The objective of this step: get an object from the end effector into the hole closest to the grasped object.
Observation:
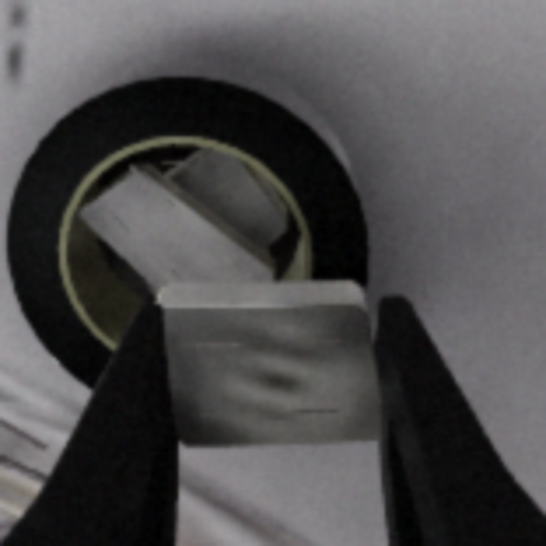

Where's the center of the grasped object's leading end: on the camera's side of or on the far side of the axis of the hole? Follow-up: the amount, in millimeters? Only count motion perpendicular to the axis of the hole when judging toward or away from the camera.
far side, 2.6 mm

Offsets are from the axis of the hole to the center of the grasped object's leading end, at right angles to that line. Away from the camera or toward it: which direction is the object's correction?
Toward the camera.

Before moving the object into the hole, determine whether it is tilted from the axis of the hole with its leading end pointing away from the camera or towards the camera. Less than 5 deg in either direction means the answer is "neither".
neither
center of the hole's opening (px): [183, 262]
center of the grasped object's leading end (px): [275, 348]
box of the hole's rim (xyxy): [68, 143, 304, 367]
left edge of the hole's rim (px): [65, 241]
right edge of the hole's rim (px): [303, 281]
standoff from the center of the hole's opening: 19.5 mm
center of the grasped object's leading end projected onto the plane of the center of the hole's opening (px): [276, 292]
